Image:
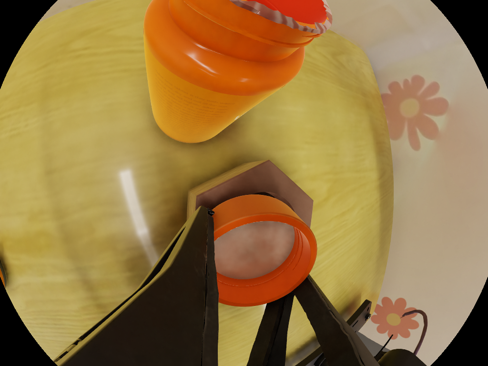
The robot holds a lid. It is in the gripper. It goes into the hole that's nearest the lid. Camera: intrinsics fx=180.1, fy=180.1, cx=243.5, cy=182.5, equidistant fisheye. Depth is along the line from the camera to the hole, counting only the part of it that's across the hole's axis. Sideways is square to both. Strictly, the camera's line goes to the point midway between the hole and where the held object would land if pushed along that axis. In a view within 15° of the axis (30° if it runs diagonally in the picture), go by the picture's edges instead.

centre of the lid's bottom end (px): (249, 243)
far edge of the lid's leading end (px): (282, 263)
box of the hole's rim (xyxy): [218, 192, 297, 277]
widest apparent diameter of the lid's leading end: 105 px
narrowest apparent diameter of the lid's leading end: 84 px
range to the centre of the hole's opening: 10.1 cm
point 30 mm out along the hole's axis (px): (298, 257)
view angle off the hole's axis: 36 degrees
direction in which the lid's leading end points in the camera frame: [-0.16, -0.29, 0.94]
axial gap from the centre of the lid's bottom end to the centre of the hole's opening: 10.5 mm
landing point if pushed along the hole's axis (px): (240, 236)
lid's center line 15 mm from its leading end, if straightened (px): (266, 255)

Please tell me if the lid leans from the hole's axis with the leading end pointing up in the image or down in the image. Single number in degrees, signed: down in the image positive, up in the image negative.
-20

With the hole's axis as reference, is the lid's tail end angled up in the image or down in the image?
down

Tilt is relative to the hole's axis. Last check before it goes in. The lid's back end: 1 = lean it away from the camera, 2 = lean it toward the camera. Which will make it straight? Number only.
1

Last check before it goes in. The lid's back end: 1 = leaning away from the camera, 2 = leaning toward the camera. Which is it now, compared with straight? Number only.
2

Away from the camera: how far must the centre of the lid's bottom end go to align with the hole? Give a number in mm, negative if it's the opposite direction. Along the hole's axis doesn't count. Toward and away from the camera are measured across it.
12.0
